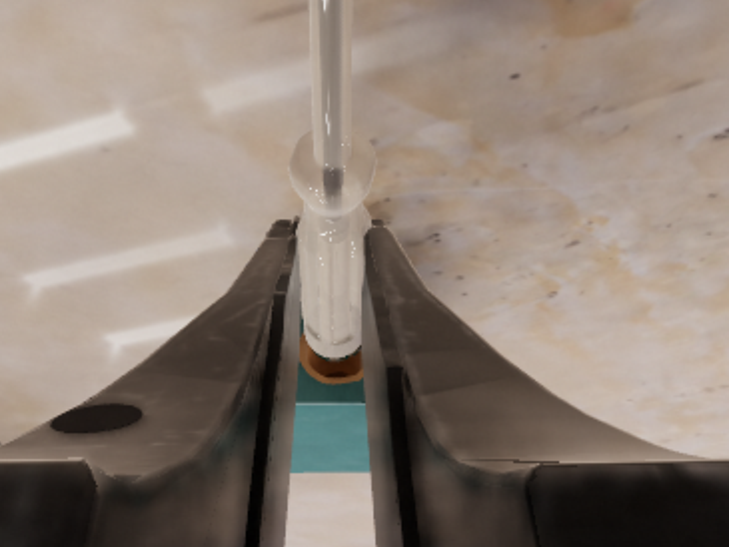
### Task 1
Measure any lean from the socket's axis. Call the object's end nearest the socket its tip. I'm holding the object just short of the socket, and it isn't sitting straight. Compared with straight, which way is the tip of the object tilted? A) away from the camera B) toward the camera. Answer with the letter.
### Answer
A
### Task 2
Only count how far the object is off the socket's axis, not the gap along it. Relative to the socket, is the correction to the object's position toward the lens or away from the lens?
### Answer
Away from the lens
